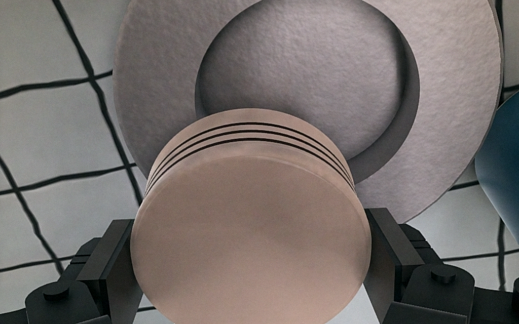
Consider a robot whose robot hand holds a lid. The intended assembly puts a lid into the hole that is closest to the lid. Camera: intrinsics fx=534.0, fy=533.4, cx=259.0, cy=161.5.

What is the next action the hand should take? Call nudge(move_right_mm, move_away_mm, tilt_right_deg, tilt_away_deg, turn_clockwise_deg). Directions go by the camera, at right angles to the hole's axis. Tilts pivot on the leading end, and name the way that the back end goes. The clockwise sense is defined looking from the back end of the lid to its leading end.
nudge(18.8, -25.8, -2, 2, 0)
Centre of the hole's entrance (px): (306, 104)
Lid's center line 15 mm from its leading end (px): (251, 233)
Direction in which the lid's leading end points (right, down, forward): [-0.02, -0.47, 0.88]
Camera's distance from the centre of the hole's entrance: 16.2 cm
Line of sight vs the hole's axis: 25 degrees
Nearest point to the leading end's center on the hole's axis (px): (310, 124)
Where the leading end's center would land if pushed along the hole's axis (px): (251, 179)
